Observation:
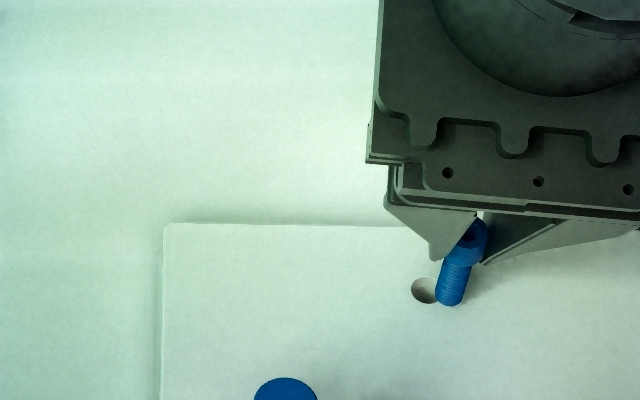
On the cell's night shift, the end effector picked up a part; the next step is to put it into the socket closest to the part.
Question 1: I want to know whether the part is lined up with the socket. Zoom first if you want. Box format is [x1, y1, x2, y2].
[380, 230, 510, 360]
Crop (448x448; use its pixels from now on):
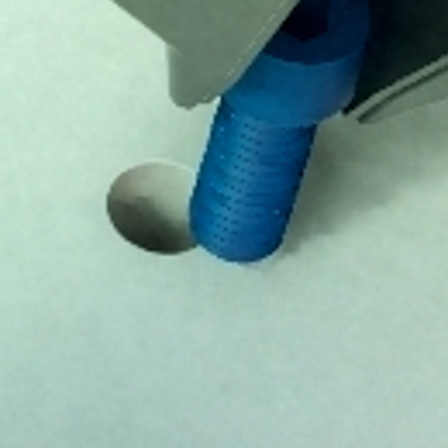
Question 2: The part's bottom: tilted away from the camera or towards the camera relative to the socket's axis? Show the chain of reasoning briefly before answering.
Bottom at (235, 223)
20 mm back along its center line: (277, 68)
If it were straight, that would be at (271, 80)
The difference has a component of 13.7 px away from the camera
At about 10.08 px/mm, that's 13.7 / 10.08 = 1.4 mm
Its back end leans asin(1.4 / 20) = 4° that way, so its bottom points towards the camera
Answer: Towards
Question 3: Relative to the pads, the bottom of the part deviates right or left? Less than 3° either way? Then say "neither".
neither
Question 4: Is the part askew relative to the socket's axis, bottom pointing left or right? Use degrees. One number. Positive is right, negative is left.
-1
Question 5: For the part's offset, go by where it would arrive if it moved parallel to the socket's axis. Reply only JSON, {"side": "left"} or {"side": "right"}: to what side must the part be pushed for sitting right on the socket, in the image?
{"side": "left"}
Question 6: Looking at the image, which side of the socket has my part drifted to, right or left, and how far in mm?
Right, 6.1 mm
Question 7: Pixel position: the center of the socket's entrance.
(162, 206)
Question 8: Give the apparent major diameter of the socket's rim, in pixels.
110 px
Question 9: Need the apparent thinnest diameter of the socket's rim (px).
89 px
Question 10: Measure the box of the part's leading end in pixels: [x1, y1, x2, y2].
[185, 183, 285, 264]
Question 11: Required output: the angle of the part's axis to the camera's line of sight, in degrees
40°
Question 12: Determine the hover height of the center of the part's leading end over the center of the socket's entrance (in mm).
1.4 mm
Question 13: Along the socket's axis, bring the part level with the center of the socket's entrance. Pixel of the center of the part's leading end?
(233, 233)
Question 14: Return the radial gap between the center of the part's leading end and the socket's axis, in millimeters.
6.2 mm
